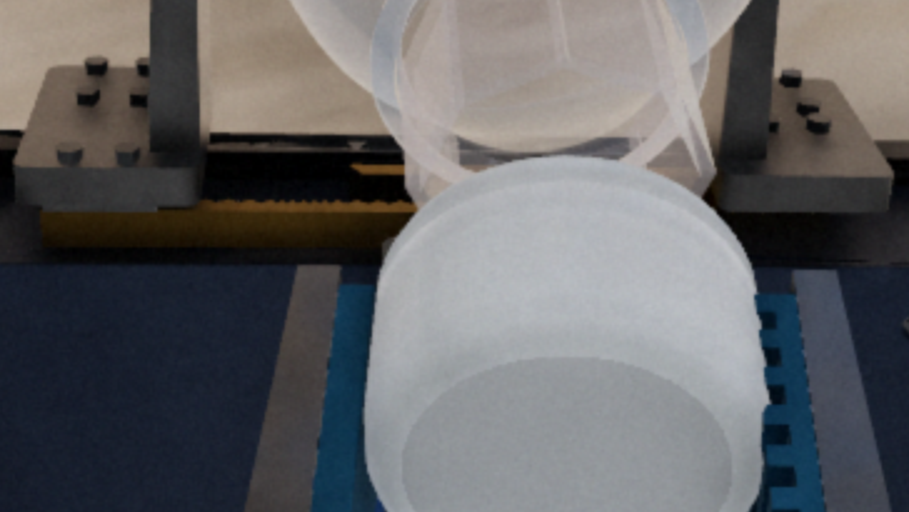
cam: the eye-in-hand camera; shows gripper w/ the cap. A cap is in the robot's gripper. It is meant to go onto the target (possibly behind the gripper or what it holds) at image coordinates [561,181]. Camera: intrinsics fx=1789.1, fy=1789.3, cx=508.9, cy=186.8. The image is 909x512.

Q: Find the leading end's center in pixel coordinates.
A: (566, 286)
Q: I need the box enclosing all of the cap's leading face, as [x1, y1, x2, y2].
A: [386, 144, 747, 411]
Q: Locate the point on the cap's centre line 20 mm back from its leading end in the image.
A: (566, 457)
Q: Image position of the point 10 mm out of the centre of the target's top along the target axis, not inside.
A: (572, 257)
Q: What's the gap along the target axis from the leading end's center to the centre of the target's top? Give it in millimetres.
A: 7.4 mm
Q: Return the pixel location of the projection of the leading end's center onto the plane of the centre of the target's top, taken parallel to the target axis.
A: (558, 230)
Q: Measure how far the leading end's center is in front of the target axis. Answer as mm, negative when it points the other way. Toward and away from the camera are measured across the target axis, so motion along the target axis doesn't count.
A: -5.8
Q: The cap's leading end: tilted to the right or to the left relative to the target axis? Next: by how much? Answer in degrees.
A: Right, 5°
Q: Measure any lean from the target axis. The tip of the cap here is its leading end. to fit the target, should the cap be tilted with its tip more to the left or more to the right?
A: left
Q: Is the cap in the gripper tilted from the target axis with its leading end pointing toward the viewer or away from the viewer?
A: Away
